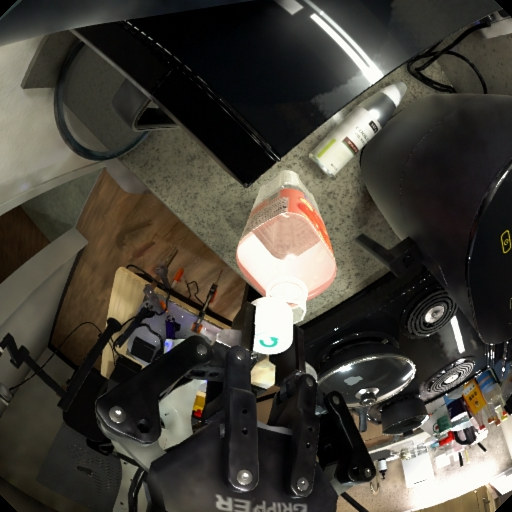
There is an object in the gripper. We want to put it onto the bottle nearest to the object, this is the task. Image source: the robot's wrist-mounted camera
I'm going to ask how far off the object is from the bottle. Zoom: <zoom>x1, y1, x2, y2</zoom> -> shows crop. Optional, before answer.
<zoom>230, 260, 340, 370</zoom>
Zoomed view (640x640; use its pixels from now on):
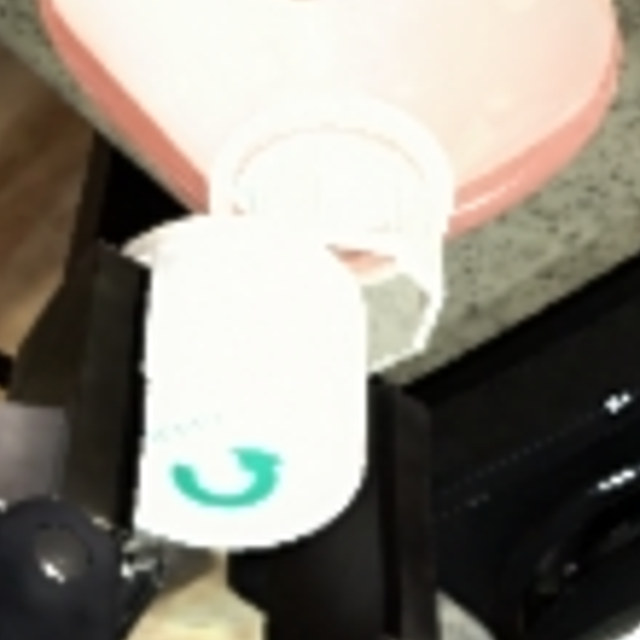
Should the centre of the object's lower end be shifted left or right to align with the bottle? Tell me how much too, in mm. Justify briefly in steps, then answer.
Leading end at (230, 316), bottle at (339, 309)
Gap along the axis ≈ 5.7 mm
Pushed straight on, it lands at (233, 283)
Its miss has a component of 107.0 px left
Scale that way ≈ 8.43 px/mm
Offset = 107.0 / 8.43 = 12.7 mm
So: right, 12.7 mm
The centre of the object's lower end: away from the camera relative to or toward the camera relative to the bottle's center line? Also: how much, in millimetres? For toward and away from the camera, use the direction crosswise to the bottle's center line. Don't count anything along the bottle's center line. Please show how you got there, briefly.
Leading end at (230, 316), bottle at (339, 309)
Gap along the axis ≈ 5.7 mm
Pushed straight on, it lands at (233, 283)
Its miss has a component of 22.0 px toward the camera
Scale that way ≈ 6.13 px/mm
Offset = 22.0 / 6.13 = 3.6 mm
So: toward, 3.6 mm
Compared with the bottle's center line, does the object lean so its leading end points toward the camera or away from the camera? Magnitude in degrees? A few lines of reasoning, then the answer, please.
If it were straight, the object would be seen about 44° from end-on
It's seen about 43° from end-on
Its rear end leans 44 - 43 = 1° toward the camera, so its leading end points away from the camera
So: away, 1 degree
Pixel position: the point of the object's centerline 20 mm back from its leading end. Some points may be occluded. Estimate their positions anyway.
(219, 445)
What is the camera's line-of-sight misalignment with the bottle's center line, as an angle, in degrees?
43 degrees
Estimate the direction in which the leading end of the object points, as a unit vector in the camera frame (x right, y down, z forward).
[0.10, -0.49, 0.87]
